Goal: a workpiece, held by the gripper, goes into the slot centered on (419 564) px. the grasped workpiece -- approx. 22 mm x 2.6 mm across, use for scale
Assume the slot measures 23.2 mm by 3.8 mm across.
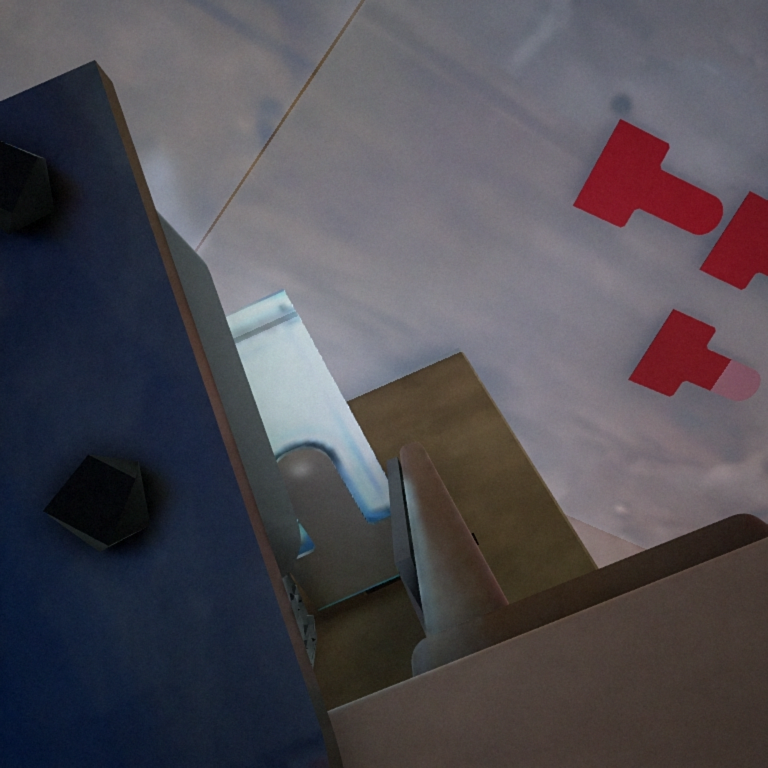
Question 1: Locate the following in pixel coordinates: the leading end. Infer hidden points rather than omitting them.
[374, 583]
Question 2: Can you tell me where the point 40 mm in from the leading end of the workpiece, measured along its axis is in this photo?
[283, 441]
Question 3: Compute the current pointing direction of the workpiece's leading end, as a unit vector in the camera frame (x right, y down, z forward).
[0.33, 0.68, 0.65]
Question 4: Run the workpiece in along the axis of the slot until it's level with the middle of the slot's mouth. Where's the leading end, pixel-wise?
[380, 595]
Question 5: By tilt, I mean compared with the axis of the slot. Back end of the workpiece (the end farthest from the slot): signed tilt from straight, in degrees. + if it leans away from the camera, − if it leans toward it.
-13°
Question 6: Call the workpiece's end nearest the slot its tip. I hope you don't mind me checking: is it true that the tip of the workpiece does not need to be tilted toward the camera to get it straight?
No
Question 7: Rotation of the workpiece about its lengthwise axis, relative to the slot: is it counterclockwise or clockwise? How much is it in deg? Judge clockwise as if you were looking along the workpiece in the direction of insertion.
Clockwise, 1°
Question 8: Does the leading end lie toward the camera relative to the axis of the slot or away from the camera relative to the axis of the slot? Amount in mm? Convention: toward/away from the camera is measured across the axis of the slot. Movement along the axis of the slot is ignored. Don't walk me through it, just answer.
Toward, 2.4 mm
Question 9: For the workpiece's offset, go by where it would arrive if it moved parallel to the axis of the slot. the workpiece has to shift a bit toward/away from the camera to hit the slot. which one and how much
away, 2.4 mm
